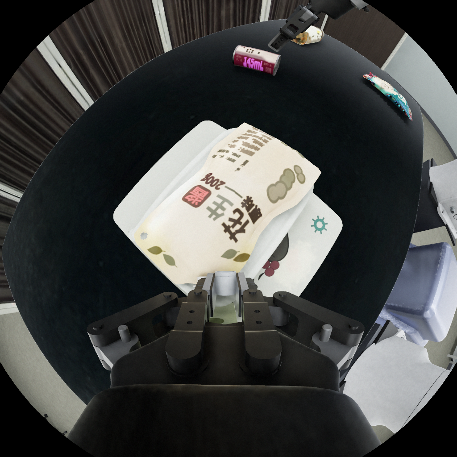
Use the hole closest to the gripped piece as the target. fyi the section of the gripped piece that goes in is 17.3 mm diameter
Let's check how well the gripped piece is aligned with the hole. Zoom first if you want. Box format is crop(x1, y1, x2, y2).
crop(180, 240, 280, 340)
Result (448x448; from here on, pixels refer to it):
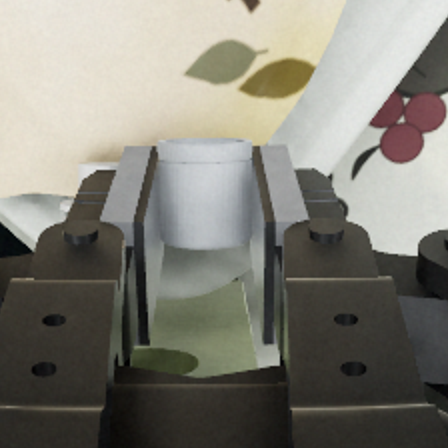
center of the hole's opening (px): [149, 362]
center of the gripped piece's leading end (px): [206, 241]
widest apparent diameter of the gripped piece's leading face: 92 px
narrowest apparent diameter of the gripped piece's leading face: 18 px
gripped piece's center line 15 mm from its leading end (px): [205, 162]
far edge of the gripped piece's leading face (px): [204, 233]
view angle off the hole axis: 71°
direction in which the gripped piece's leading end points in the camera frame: [0.01, 0.99, -0.16]
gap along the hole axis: 22.7 mm
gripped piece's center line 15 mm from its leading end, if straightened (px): [205, 161]
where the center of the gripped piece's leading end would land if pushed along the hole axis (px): [207, 356]
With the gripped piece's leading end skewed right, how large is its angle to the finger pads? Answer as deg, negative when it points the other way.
0
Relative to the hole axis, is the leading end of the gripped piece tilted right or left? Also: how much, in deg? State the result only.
0°
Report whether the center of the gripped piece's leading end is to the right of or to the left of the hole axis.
right
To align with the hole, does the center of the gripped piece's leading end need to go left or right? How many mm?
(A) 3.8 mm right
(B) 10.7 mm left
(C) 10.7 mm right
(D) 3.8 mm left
B
